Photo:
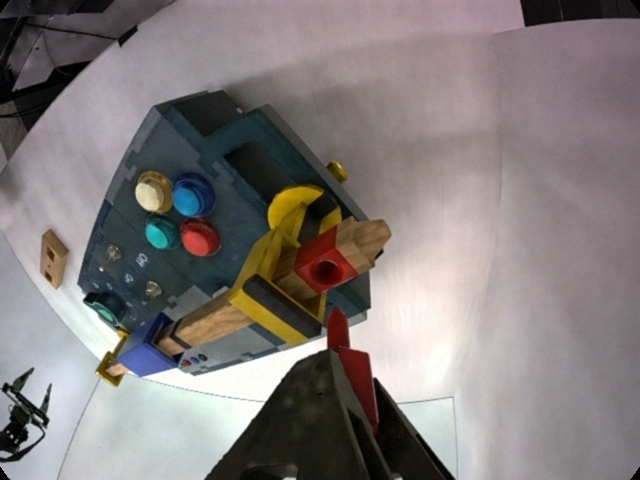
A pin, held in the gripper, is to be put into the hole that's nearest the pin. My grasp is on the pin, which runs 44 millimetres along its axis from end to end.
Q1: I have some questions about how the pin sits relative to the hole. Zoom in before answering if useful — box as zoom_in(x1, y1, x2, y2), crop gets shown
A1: zoom_in(250, 230, 430, 410)
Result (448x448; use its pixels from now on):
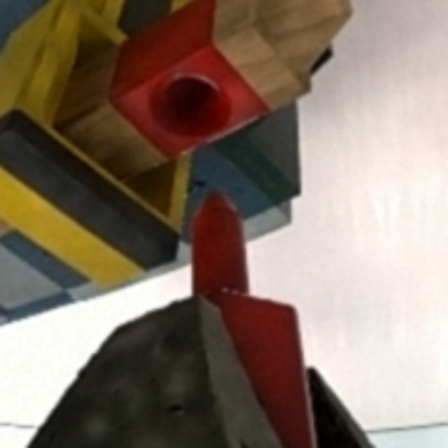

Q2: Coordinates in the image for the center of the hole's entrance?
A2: [189, 107]

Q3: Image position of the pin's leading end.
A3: [215, 199]

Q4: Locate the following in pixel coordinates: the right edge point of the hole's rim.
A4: [228, 111]

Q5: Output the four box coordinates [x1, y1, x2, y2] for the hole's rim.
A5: [151, 78, 228, 134]

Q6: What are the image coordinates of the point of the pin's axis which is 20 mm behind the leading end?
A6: [222, 317]

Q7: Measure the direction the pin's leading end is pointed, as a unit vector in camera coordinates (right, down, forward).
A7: [0.01, -0.50, 0.86]

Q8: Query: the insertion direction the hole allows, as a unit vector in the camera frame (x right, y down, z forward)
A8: [0.11, -0.57, 0.81]

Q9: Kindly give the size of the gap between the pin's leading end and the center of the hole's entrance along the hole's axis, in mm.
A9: 14.5 mm

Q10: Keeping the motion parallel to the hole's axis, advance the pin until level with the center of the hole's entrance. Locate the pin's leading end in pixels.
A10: [221, 127]

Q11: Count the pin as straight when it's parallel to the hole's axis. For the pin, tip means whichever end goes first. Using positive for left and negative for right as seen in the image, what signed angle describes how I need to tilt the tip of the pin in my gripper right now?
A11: -6°

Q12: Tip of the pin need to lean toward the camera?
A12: Yes

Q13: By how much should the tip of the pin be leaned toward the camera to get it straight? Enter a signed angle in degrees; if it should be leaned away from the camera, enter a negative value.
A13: 5°

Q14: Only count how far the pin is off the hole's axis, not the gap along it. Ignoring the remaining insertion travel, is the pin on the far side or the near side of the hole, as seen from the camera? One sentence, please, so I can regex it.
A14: It is on the far side.
